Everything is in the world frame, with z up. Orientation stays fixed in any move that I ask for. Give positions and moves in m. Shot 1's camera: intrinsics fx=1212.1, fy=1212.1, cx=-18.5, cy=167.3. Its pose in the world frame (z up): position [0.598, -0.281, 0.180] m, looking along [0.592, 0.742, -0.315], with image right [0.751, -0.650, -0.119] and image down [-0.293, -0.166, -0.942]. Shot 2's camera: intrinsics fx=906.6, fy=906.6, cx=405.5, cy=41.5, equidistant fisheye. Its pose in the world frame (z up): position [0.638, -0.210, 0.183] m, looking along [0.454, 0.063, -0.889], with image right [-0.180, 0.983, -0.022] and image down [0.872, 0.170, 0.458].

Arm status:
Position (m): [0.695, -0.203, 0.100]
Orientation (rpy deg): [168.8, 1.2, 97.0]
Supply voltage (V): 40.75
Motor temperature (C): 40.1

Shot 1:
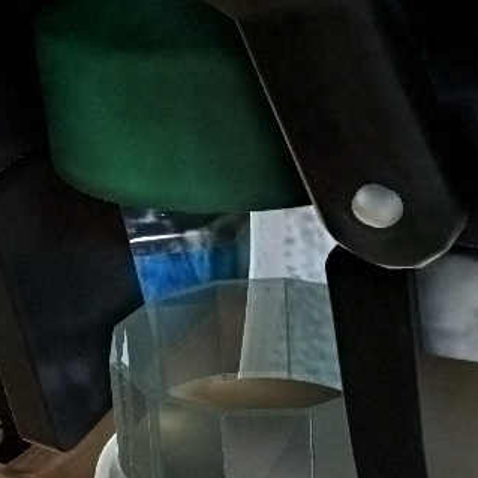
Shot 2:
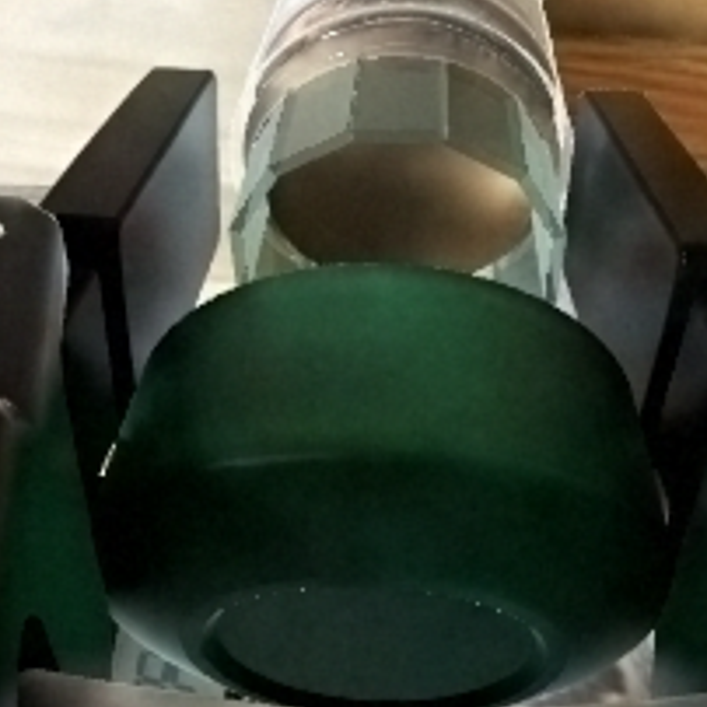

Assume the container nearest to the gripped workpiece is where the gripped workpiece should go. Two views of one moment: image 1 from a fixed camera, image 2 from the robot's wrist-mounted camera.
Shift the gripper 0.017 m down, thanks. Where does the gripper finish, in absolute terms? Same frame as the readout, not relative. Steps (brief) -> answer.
Now at [0.695, -0.203, 0.100]
Move by [0.000, 0.000, -0.017]
x: 0.695 + 0.000 = 0.695
y: -0.203 + 0.000 = -0.203
z: 0.100 - 0.017 = 0.083
Answer: [0.695, -0.203, 0.083]
